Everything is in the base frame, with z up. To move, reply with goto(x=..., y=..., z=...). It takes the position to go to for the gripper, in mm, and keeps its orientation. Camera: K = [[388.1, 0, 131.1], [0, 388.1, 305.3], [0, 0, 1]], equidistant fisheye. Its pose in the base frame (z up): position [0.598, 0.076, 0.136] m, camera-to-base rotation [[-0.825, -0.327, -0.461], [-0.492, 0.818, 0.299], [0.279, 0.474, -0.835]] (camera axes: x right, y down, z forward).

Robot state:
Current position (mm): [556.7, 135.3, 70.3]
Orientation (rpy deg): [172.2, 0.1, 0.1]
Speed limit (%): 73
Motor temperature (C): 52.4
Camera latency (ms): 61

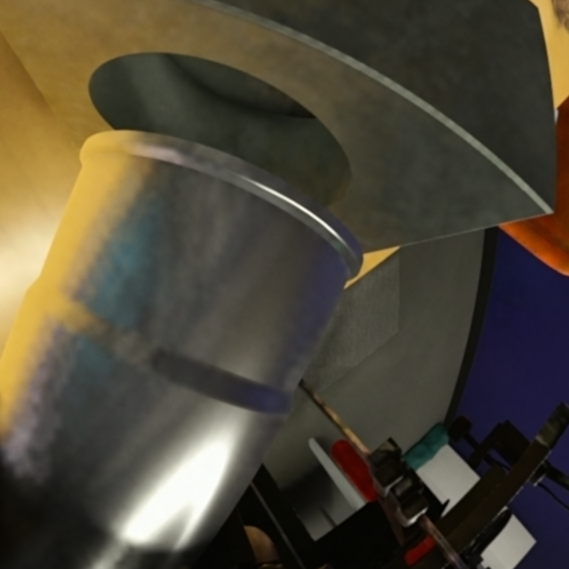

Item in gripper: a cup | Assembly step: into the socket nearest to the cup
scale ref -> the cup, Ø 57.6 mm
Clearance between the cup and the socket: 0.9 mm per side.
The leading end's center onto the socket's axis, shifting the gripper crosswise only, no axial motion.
goto(x=559.5, y=137.3, z=63.3)
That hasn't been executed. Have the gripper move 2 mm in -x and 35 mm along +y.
goto(x=554.7, y=170.3, z=70.3)
